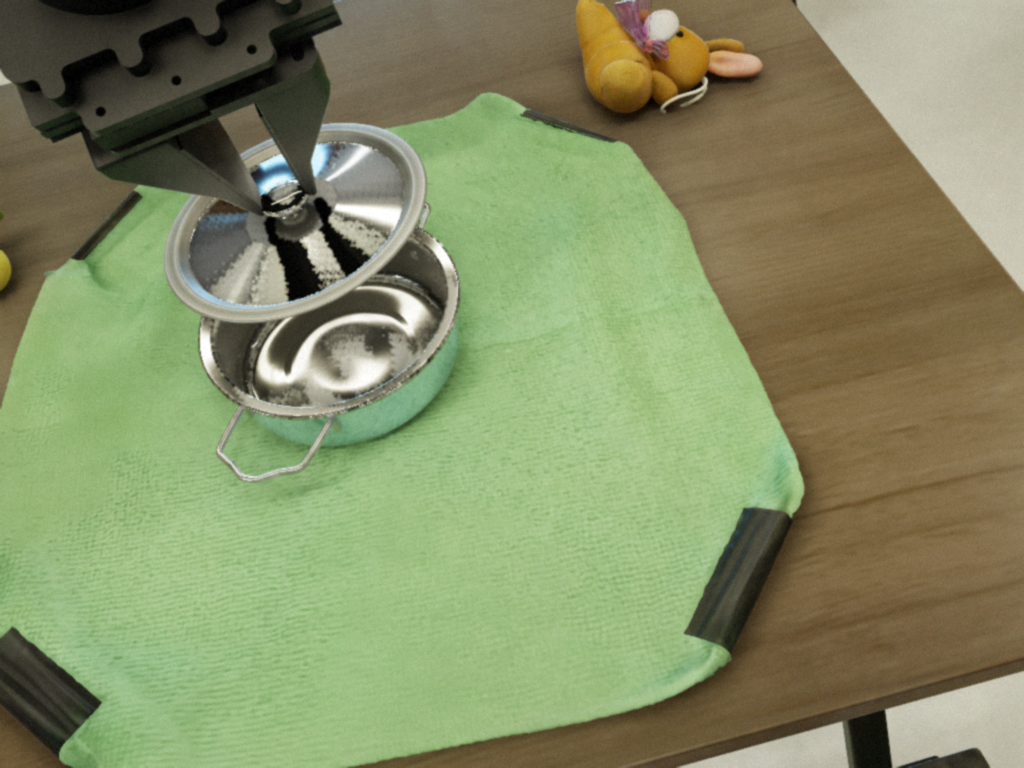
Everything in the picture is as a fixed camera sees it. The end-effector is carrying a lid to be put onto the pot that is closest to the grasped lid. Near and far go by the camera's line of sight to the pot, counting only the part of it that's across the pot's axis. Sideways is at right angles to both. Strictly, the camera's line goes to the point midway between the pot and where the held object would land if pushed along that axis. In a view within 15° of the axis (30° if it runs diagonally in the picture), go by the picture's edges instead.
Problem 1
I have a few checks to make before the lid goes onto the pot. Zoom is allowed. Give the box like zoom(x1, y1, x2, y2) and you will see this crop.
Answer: zoom(50, 60, 490, 500)
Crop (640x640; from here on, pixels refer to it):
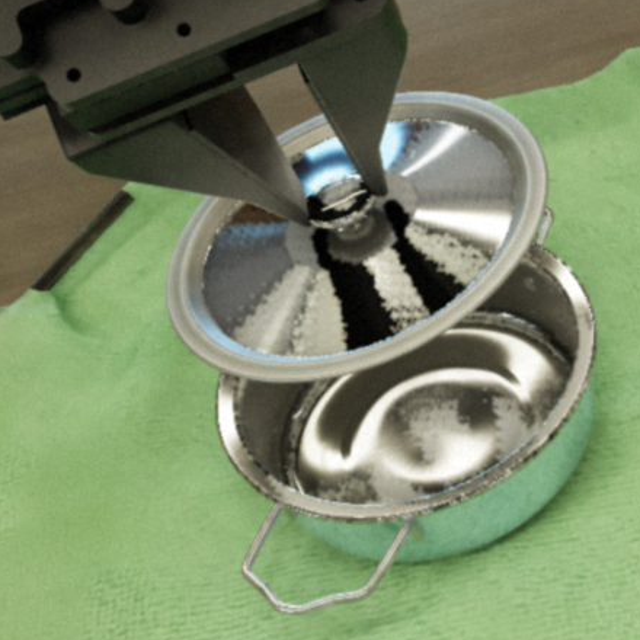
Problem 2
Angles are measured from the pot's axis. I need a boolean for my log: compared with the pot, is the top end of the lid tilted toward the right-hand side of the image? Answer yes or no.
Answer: no
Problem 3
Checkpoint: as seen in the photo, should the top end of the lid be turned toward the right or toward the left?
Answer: right
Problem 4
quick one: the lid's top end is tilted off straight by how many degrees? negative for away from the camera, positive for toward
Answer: -2.3°
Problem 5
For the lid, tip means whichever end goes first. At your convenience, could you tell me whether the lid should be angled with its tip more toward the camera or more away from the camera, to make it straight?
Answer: Away
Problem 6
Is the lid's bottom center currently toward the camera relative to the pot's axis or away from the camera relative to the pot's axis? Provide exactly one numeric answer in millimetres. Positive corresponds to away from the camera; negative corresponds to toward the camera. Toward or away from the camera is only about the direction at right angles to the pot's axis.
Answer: 16
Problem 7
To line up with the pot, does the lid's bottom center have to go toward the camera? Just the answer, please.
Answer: yes
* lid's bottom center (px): [358, 231]
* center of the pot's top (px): [404, 358]
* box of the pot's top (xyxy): [214, 221, 594, 520]
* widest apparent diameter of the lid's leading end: 355 px
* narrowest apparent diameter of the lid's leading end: 218 px
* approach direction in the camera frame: [0.13, 0.59, 0.80]
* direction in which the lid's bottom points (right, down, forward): [0.22, 0.58, 0.78]
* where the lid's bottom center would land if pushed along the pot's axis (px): [395, 315]
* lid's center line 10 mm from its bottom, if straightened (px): [344, 201]
